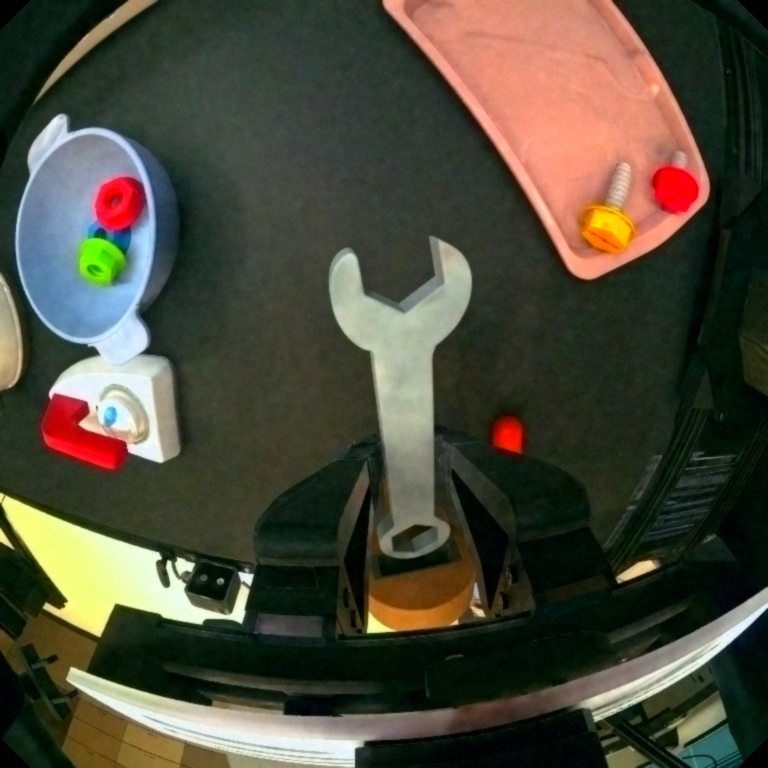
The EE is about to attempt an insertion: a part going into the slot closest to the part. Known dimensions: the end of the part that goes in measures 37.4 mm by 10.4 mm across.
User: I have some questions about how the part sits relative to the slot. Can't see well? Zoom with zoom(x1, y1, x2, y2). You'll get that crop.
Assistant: zoom(230, 310, 570, 650)
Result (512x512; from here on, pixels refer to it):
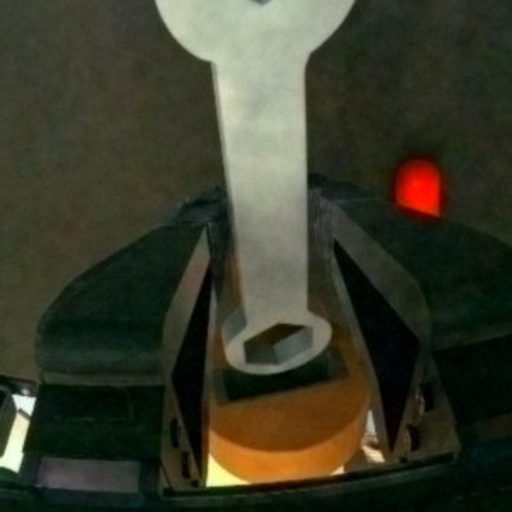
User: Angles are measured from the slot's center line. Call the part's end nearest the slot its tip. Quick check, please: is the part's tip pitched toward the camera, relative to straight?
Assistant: No
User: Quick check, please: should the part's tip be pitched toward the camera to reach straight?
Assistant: Yes
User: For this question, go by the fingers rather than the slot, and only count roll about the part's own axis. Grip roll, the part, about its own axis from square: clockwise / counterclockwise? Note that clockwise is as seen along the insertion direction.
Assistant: counterclockwise
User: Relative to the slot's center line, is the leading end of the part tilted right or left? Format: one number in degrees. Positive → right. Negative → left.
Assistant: 0
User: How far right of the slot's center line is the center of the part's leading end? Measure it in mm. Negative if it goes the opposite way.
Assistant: 0.0
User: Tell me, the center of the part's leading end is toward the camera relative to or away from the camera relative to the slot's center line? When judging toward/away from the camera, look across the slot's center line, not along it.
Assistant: away
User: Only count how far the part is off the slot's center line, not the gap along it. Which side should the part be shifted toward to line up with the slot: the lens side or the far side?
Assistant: the lens side
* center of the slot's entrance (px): (280, 375)
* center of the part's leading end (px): (278, 361)
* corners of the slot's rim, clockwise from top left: (221, 371), (328, 348), (339, 377), (227, 401)
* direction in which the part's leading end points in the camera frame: [0.10, 0.84, 0.54]
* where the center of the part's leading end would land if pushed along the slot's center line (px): (279, 366)
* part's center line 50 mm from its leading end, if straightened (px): (270, 264)
